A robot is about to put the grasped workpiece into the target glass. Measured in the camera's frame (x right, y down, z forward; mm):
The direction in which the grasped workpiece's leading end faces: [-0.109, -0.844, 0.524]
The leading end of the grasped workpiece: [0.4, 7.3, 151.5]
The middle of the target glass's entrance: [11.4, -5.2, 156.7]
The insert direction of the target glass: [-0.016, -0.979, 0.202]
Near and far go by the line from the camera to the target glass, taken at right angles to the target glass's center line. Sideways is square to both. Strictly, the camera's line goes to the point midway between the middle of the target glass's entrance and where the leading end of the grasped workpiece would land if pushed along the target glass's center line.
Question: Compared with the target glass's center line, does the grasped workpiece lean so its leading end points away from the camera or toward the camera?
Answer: Away
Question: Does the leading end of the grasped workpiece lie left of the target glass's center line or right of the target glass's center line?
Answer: Left
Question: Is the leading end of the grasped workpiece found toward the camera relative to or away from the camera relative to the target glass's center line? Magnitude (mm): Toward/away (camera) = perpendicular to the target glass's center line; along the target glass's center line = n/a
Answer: 3.0 mm toward
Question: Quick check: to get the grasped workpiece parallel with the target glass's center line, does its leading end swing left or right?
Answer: Right
